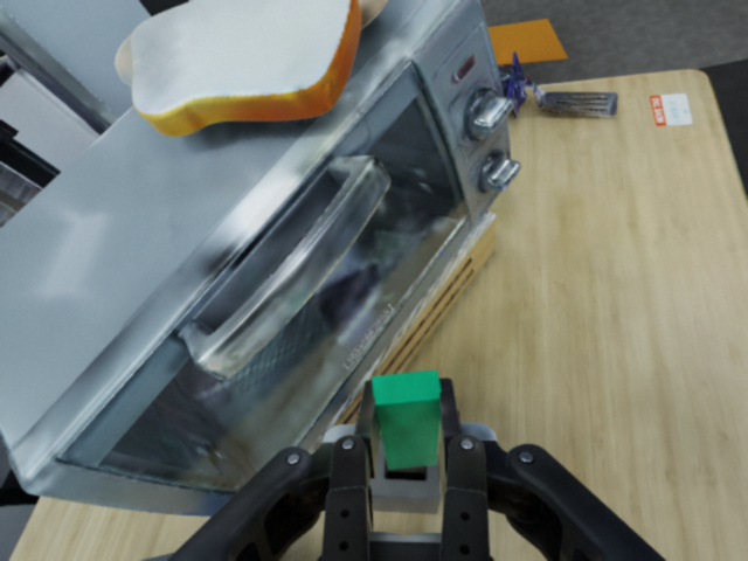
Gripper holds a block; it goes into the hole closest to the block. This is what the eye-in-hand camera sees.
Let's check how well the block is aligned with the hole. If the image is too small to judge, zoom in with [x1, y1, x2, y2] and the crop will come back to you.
[350, 350, 510, 510]
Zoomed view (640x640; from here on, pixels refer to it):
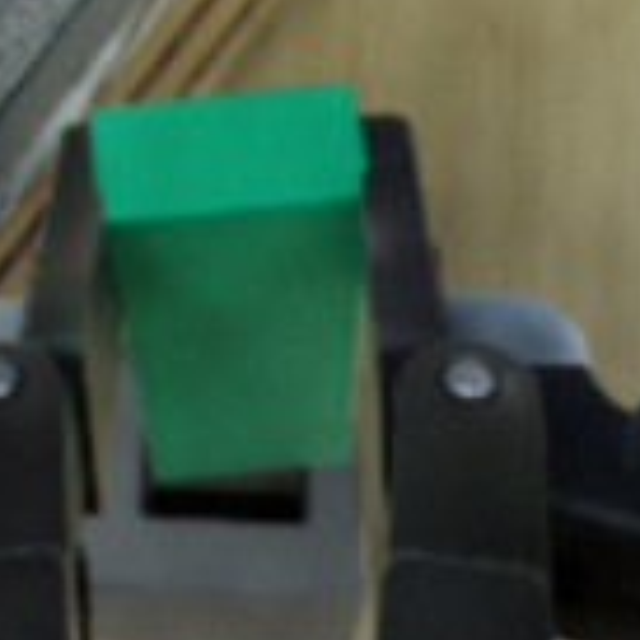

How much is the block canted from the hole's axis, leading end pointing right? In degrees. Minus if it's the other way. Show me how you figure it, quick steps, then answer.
Leading end at (246, 424)
50 mm back along its center line: (237, 294)
If it were straight, that would be at (248, 297)
The difference has a component of 11.1 px left
At about 7.86 px/mm, that's 11.1 / 7.86 = 1.4 mm
Its back end leans asin(1.4 / 50) = 2° that way, so its leading end points right
=> 2

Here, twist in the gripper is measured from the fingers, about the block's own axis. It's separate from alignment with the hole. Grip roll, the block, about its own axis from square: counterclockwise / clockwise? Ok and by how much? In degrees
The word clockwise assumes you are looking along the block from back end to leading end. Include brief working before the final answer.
Across its leading end, its midline runs from (149, 434) to (342, 414)
Square in the fingers, that would run from (149, 423) to (344, 425)
So it's rolled about 6° counterclockwise
=> 6° counterclockwise

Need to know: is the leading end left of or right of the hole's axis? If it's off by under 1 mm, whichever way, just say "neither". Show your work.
Leading end at (246, 424), hole at (224, 474)
Gap along the axis ≈ 49.8 mm
Pushed straight in, it lands at (244, 515)
Its miss has a component of 18.1 px right
Scale that way ≈ 5.63 px/mm
Offset = 18.1 / 5.63 = 3.2 mm
=> right

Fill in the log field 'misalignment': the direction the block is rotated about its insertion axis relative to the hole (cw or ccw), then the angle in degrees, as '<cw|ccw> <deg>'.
ccw 7

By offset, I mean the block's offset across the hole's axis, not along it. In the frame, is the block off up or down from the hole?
down

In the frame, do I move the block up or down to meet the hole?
up

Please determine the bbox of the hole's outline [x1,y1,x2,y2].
[137, 426, 311, 525]

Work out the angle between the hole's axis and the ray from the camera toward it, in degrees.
16

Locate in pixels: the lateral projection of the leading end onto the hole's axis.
(222, 379)
